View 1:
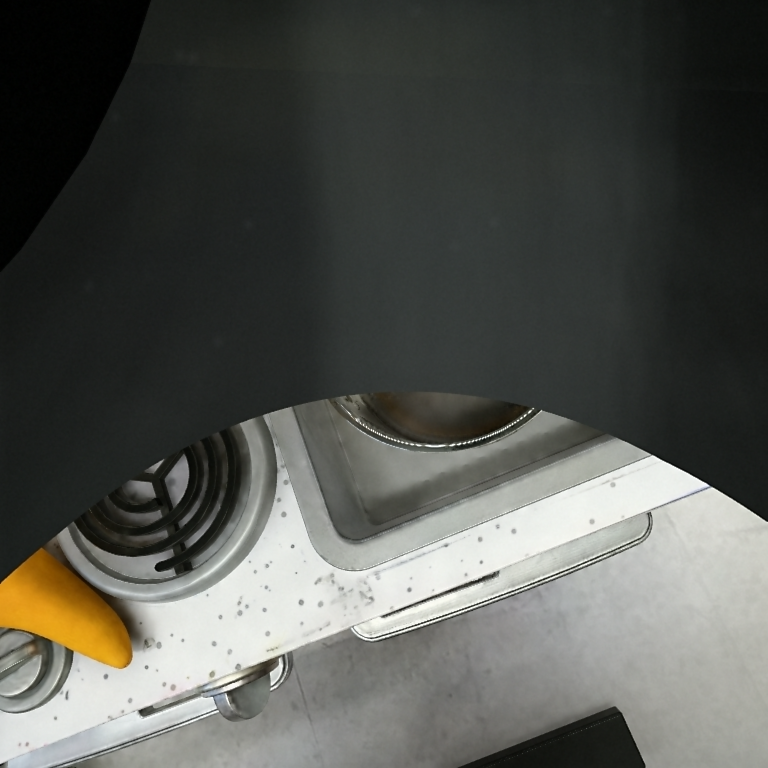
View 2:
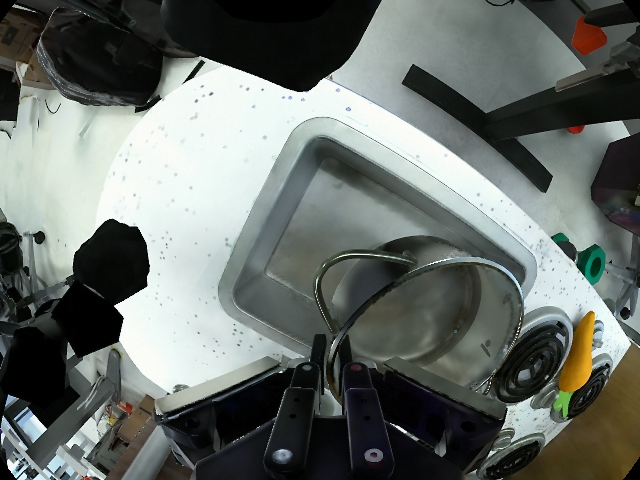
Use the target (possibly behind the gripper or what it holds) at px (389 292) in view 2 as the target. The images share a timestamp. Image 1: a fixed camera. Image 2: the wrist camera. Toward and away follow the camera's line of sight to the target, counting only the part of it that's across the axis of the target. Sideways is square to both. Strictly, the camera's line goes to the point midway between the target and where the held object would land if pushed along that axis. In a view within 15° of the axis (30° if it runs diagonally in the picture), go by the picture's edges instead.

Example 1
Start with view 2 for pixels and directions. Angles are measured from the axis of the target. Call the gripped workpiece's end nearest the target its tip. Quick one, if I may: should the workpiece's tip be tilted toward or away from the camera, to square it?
Away
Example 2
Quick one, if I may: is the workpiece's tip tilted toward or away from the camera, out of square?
Toward
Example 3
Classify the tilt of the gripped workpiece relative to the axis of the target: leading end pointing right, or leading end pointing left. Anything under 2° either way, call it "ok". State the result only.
Left
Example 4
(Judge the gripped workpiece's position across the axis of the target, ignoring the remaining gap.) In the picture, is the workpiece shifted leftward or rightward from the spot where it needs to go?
It's shifted rightward.
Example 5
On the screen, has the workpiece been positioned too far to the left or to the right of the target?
It has been positioned too far to the right.
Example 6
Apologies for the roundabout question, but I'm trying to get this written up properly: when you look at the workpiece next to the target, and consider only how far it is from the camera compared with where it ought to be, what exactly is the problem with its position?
It's too far from the camera
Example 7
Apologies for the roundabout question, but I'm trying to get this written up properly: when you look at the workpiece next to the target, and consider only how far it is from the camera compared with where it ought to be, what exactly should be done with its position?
Move it closer to the camera
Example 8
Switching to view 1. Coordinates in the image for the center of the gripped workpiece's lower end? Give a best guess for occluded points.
(456, 347)
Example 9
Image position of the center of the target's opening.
(473, 345)
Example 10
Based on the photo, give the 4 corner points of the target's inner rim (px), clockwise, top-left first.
(255, 303), (589, 166), (725, 394), (340, 549)
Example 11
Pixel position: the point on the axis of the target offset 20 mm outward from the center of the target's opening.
(474, 334)
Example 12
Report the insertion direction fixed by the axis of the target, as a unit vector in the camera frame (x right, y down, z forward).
[0.12, 0.25, 0.96]
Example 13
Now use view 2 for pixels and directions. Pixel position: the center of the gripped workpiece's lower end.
(405, 305)
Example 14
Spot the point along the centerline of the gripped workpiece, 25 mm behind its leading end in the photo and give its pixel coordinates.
(417, 324)
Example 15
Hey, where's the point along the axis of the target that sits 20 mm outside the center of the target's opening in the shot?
(394, 304)
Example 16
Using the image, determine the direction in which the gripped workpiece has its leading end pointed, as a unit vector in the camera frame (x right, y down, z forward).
[-0.04, -0.32, 0.95]
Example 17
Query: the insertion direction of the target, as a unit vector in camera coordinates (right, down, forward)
[0.08, -0.22, 0.97]
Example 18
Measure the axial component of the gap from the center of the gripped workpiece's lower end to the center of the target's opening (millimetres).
13.7
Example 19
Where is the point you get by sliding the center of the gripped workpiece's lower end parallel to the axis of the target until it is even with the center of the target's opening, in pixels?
(402, 297)
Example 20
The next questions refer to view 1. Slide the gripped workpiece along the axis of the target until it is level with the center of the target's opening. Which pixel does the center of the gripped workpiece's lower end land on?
(455, 355)
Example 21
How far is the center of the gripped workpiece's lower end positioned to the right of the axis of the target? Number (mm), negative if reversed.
-9.6
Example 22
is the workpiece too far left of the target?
yes
